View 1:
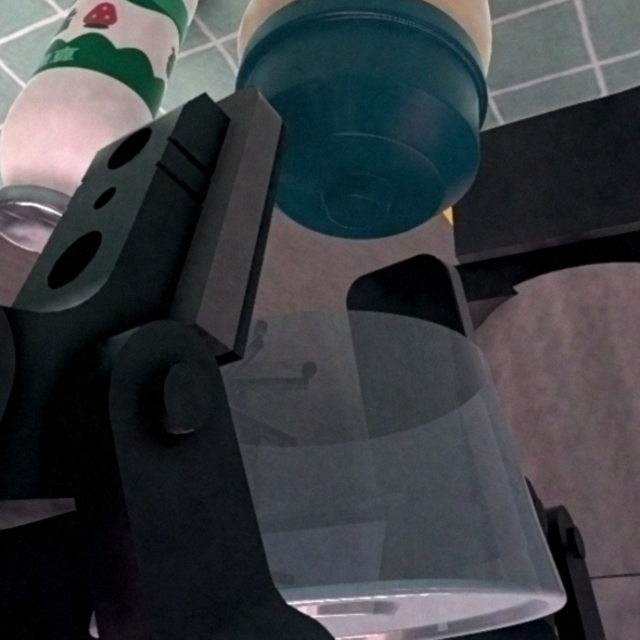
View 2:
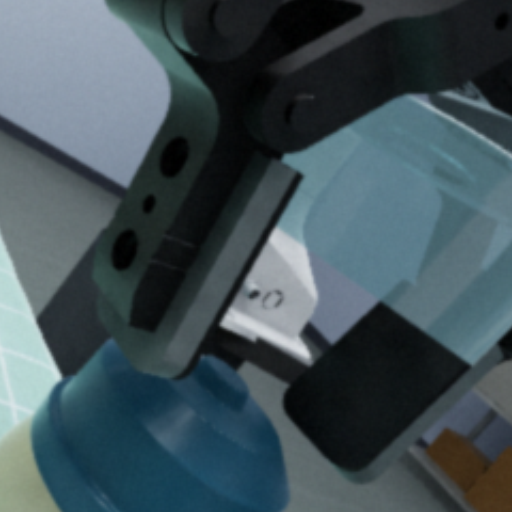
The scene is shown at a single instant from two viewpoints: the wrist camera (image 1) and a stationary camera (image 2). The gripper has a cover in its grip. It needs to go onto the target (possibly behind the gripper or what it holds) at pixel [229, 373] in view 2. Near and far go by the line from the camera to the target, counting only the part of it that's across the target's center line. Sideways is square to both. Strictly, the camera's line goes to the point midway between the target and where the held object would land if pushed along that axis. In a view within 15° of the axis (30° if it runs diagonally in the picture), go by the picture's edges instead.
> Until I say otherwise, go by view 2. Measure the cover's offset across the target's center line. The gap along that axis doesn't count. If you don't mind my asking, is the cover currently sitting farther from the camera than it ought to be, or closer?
closer

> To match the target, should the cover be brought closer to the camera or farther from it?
Farther

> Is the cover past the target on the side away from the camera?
No

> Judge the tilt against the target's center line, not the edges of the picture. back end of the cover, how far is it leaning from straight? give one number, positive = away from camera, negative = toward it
+5°

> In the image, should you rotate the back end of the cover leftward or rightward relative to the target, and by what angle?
Rightward, 2°

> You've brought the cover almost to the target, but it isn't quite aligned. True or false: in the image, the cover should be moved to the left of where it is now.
True

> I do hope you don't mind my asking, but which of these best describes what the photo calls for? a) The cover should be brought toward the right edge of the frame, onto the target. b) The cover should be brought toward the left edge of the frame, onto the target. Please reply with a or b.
b
